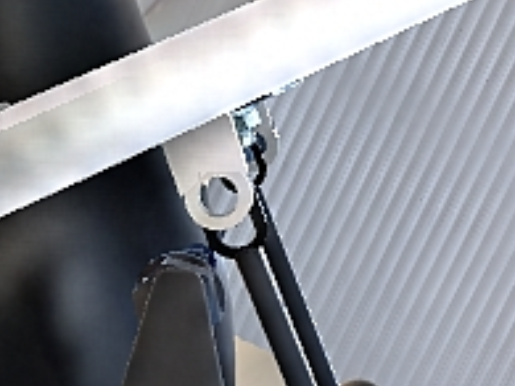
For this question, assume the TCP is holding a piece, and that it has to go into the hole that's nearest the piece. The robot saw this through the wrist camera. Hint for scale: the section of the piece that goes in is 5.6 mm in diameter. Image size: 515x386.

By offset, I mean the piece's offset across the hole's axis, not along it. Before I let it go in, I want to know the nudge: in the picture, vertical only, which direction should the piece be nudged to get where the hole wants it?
Up
